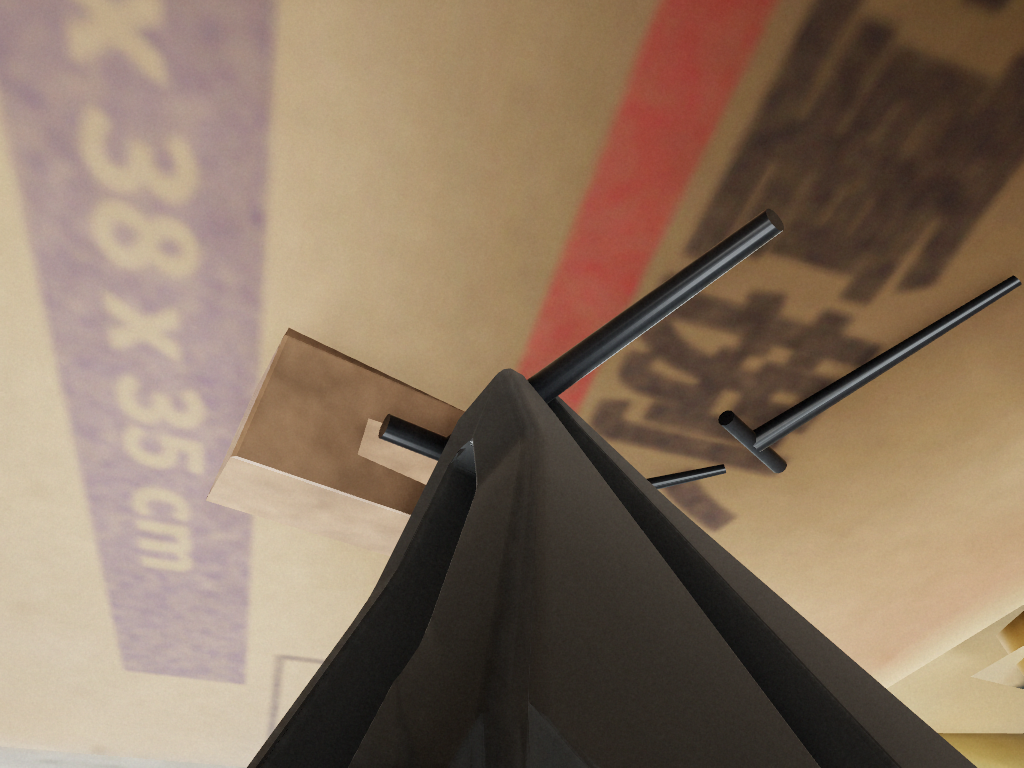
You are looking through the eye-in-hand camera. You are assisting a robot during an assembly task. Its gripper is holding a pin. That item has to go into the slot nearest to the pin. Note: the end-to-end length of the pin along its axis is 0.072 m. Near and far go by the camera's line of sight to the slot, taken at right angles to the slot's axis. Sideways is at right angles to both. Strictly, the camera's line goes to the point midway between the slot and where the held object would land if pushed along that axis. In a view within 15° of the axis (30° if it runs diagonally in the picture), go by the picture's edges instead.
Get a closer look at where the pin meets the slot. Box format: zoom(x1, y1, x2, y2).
zoom(360, 50, 970, 660)
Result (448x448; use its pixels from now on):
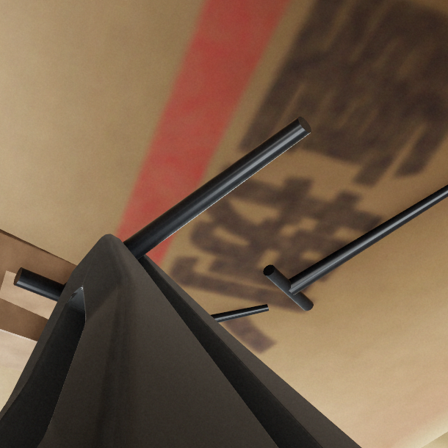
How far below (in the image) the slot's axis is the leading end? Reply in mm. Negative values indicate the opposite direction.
-0.6
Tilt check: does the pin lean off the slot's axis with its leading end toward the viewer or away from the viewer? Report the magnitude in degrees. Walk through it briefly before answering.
Leading end at (63, 299)
50 mm back along its center line: (194, 204)
If it were straight, that would be at (194, 205)
The difference has a component of 0.7 px away from the viewer
At about 3.34 px/mm, that's 0.7 / 3.34 = 0.2 mm
Its rear end leans asin(0.2 / 50) = 0° that way
Answer: 0°
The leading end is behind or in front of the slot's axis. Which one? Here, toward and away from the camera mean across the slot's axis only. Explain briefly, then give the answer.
Leading end at (63, 299), slot at (59, 305)
Gap along the axis ≈ 0.4 mm
Pushed straight in, it lands at (62, 299)
Its miss has a component of 6.4 px away from the viewer
Scale that way ≈ 3.27 px/mm
Offset = 6.4 / 3.27 = 2.0 mm
Answer: Behind
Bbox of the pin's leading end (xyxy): [11, 272, 109, 324]
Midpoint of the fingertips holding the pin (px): (107, 262)
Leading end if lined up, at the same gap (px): (59, 304)
